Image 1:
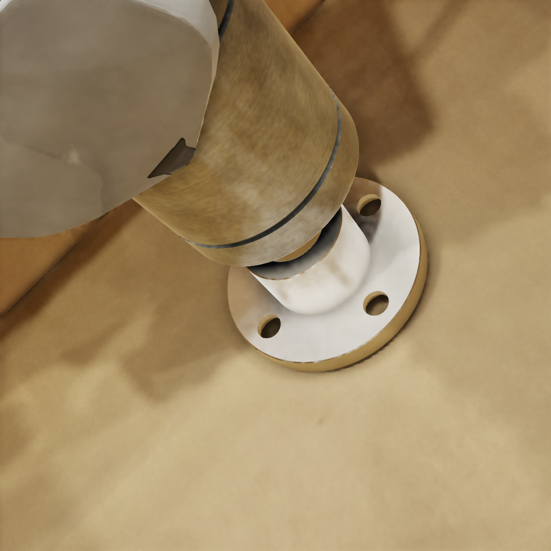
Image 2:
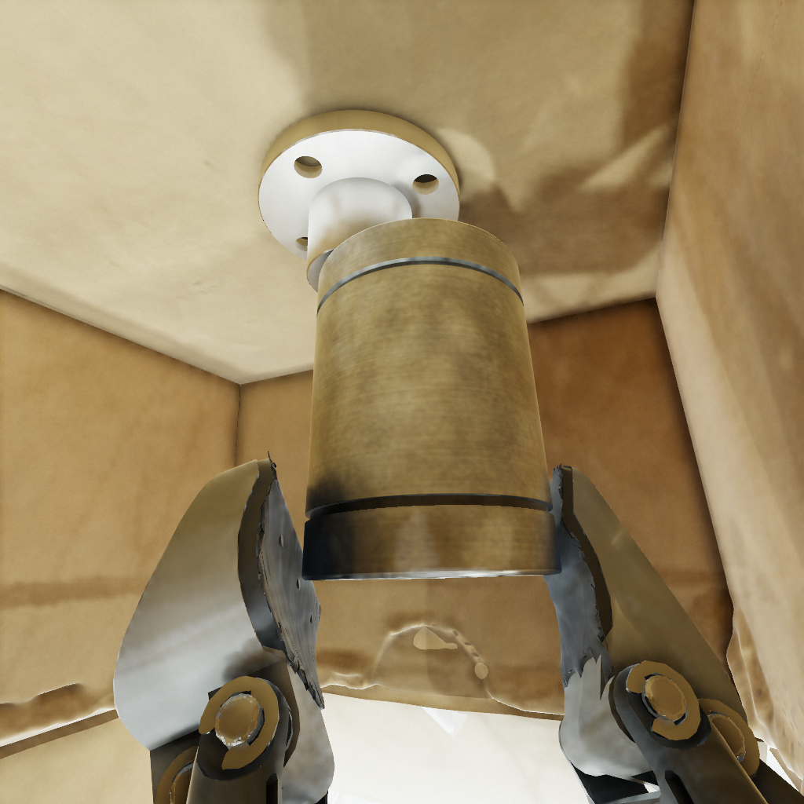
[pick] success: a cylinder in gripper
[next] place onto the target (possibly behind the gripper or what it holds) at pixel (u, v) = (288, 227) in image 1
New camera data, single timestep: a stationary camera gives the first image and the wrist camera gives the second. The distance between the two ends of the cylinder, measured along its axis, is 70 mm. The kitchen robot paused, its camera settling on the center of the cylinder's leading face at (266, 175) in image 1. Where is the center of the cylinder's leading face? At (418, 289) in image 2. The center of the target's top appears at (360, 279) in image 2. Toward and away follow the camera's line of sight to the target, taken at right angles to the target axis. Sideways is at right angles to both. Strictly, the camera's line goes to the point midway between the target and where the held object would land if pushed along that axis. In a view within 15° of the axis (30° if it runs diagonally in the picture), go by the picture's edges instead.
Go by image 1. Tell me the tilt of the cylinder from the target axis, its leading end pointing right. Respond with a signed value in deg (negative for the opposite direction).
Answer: 3.8

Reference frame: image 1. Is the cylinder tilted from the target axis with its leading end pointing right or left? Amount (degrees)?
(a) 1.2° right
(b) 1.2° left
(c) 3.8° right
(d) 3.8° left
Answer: c

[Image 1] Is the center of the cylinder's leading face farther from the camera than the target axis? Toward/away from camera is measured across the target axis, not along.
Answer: Yes

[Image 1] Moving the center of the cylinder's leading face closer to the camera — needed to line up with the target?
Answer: Yes
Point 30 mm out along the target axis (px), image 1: (231, 161)
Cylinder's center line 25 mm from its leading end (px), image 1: (213, 121)
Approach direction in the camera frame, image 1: [0.42, 0.45, 0.79]
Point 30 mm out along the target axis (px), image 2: (360, 386)
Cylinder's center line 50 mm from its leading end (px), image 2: (426, 479)
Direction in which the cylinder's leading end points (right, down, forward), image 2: [-0.02, -0.93, 0.37]
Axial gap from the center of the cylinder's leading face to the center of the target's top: 4 mm
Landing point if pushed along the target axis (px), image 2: (417, 276)
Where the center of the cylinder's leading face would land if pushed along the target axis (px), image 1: (273, 183)

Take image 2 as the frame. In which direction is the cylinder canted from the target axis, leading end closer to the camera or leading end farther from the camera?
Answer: Farther

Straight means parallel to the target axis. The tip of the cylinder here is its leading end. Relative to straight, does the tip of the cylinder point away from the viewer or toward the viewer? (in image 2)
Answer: away
